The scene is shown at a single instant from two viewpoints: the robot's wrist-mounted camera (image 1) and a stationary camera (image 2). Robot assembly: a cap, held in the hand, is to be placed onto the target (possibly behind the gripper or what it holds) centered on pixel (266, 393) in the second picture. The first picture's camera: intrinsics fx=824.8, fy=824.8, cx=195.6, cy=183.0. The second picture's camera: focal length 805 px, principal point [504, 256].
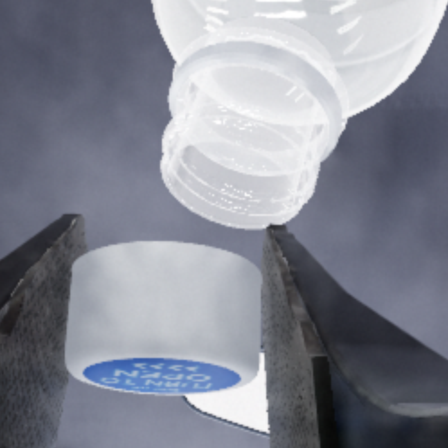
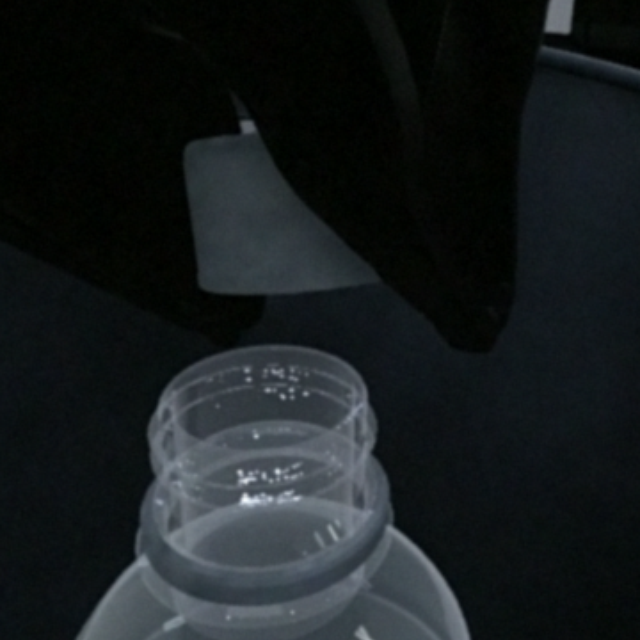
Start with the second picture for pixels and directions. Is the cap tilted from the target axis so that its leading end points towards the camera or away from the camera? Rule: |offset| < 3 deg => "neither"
Towards
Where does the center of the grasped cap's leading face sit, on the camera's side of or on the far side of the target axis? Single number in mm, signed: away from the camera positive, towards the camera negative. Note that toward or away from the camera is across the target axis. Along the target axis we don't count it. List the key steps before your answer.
The second picture: leading end at [334, 266], target at [266, 393]
The first picture: leading end at [166, 276], target at [230, 186]
Let g be the gap along the axis, d the offset away from the second picture's camera, and s the offset to the right in the second picture
s ≈ 8.4 mm
In the second picture it looks 14.4 mm out along the axis: 0.83 g + 0.55 d - 0.03 s = 14.4
In the first picture it looks -5.5 mm across the axis (right is positive): 0.61 d - 0.79 s = -5.5
Solving: g = 16.4 mm, d = 1.9 mm
Answer: 1.9
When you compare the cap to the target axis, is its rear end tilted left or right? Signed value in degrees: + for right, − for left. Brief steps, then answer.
Leading end at [334, 266]
10 mm back along its center line: [324, 184]
If it were straight, that would be at [334, 188]
The difference has a component of 9.4 px left
At about 8.71 px/mm, that's 9.4 / 8.71 = 1.1 mm
Its rear end leans asin(1.1 / 10) = 6° that way, so its leading end points right
Answer: -6
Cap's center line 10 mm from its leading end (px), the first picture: [163, 336]
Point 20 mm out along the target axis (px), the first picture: [198, 286]
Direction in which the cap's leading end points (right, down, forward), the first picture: [0.03, -0.90, 0.44]
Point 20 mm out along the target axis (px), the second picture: [260, 246]
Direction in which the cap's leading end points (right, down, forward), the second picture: [0.09, 0.98, 0.15]
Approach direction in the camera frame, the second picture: [-0.08, 0.91, 0.40]
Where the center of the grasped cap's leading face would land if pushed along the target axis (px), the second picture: [334, 381]
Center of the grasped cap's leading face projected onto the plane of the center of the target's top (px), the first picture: [193, 198]
